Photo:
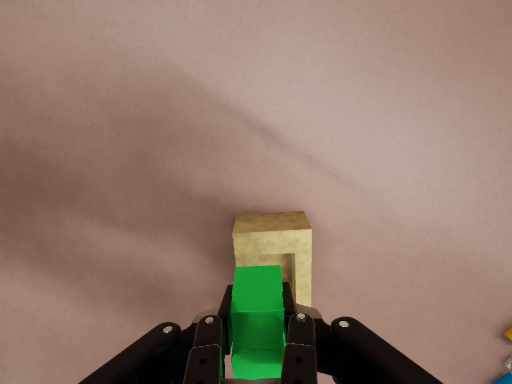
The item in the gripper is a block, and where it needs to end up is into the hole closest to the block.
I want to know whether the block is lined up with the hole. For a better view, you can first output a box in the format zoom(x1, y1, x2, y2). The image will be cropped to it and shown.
zoom(160, 124, 420, 384)
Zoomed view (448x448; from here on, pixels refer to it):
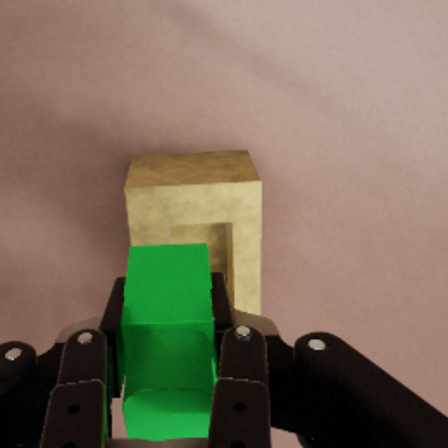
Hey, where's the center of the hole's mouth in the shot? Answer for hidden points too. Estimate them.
(202, 277)
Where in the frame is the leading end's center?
(172, 300)
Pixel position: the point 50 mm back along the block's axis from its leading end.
(172, 428)
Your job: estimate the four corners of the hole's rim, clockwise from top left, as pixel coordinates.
(166, 225), (232, 222), (234, 325), (174, 327)
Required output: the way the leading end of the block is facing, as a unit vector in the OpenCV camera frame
[0.02, -0.40, 0.91]
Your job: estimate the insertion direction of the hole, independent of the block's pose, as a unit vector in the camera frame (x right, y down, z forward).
[0.02, -0.32, 0.95]
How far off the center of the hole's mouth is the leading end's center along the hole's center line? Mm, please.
28.7 mm
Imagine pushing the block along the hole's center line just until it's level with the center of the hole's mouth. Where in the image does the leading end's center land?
(172, 258)
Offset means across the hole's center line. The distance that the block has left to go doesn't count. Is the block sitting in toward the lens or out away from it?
in
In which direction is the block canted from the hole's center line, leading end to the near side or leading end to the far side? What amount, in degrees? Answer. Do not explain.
near side, 5°
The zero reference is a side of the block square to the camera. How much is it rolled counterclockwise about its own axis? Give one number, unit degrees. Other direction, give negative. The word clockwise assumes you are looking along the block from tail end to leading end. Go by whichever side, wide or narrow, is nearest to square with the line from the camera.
+3
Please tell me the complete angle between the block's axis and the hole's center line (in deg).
5°
